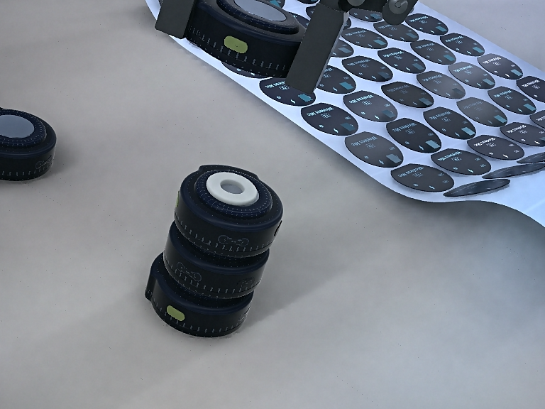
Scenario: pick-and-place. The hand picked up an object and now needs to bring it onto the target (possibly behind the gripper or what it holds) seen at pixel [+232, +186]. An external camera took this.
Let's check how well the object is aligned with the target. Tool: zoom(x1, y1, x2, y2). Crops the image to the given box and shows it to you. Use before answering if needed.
zoom(120, 0, 390, 270)
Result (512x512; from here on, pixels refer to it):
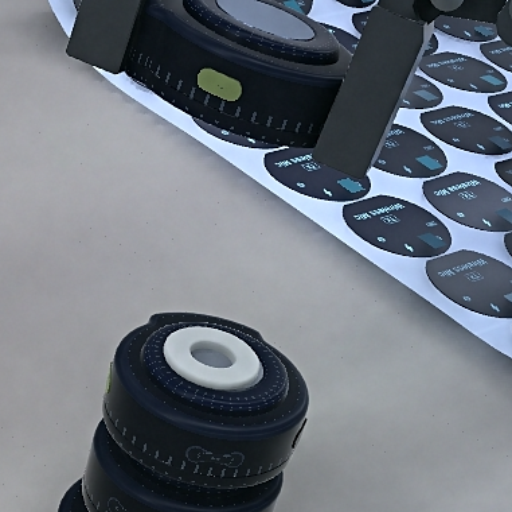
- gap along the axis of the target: 36.6 mm
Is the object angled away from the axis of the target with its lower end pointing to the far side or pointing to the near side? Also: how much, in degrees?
7 degrees to the near side
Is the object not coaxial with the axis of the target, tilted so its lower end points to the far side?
no
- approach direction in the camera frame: [-0.26, 0.80, 0.54]
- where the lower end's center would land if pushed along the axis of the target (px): (168, 320)
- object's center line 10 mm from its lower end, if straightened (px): (248, 30)
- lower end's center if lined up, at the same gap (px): (278, 129)
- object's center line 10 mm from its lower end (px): (254, 29)
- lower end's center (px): (229, 97)
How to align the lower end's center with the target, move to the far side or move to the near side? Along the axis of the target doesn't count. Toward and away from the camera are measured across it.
near side
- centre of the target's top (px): (213, 353)
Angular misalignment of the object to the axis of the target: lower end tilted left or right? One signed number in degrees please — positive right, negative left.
-4
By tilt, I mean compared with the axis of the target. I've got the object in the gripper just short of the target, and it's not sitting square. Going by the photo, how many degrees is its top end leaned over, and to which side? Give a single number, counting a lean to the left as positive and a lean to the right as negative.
-4°
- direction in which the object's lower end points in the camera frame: [-0.34, 0.84, 0.42]
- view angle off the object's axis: 73 degrees
